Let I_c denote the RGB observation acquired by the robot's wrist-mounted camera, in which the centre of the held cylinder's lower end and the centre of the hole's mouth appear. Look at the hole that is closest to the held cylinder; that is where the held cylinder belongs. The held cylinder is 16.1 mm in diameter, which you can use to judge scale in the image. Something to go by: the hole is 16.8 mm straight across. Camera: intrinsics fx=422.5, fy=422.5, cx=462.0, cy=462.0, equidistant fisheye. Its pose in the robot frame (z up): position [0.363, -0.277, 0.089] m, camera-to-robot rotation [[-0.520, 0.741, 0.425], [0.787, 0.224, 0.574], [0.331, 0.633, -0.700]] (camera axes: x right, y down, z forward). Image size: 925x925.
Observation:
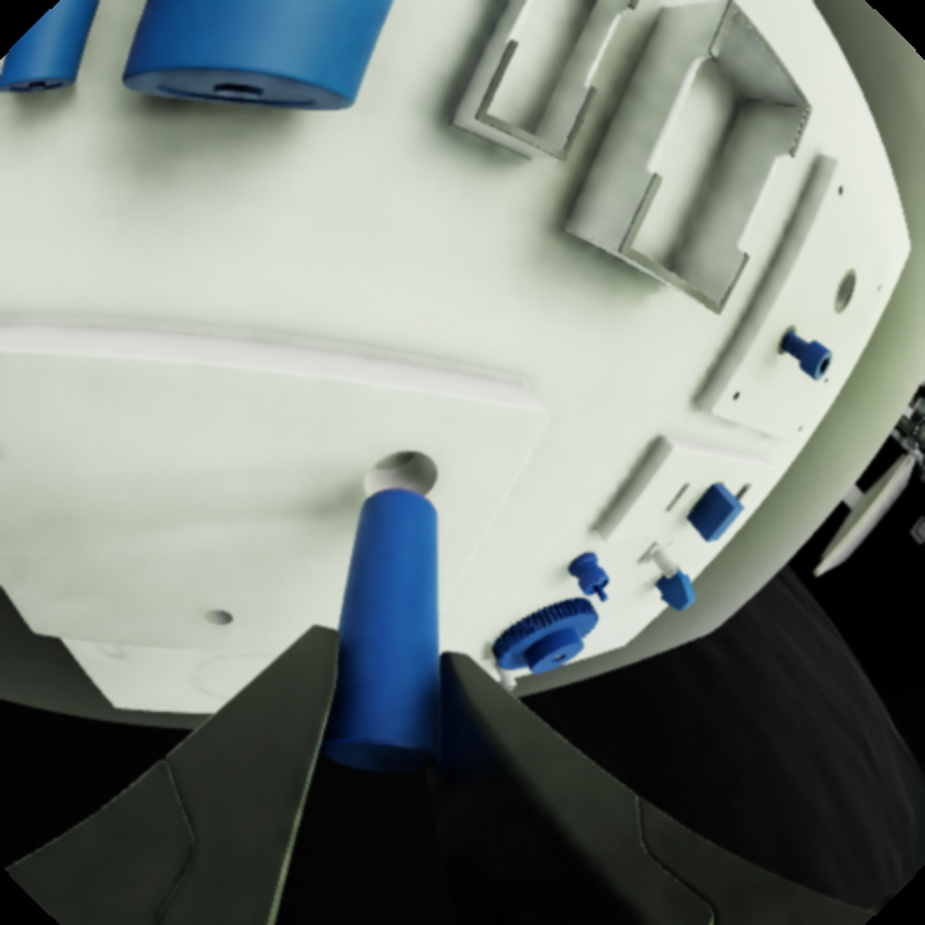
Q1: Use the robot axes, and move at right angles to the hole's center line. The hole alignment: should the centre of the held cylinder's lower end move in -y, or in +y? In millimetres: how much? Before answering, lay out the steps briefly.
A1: Move right ≈ 3.0 mm, along [-0.64, 0.76, 0.00]
Move away from the camera ≈ 1.3 mm, along [0.76, 0.64, 0.00]
y: 3.0 × 0.76 + 1.3 × 0.64 = 3.1 mm
Final answer: 3.1 mm +y

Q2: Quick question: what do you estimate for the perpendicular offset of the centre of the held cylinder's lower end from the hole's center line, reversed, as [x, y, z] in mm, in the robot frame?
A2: [-1.0, 3.1, 0.0]

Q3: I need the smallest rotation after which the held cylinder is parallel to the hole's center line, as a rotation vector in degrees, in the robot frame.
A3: [-18, -3, 0]

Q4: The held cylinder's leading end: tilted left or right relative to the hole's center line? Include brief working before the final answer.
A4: Leading end at [399, 517]
30 mm back along its center line: [387, 644]
If it were straight, that would be at [443, 647]
The difference has a component of 49.7 px left
At about 6.19 px/mm, that's 49.7 / 6.19 = 8.0 mm
Its back end leans asin(8.0 / 30) = 15° that way, so its leading end points right
Final answer: Right

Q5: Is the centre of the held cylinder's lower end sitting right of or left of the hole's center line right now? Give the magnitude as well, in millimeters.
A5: 3.0 mm left

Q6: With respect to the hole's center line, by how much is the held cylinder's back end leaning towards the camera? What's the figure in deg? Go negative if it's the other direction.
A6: 10

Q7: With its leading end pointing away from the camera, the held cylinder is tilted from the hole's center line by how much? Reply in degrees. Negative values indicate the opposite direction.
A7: 10
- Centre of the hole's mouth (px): [401, 480]
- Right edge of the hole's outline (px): [436, 469]
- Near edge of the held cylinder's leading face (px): [390, 486]
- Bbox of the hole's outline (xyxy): [365, 451, 436, 507]
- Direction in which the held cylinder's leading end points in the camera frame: [-0.05, -0.57, 0.82]
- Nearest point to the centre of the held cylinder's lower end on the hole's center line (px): [414, 516]
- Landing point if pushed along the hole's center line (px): [387, 481]
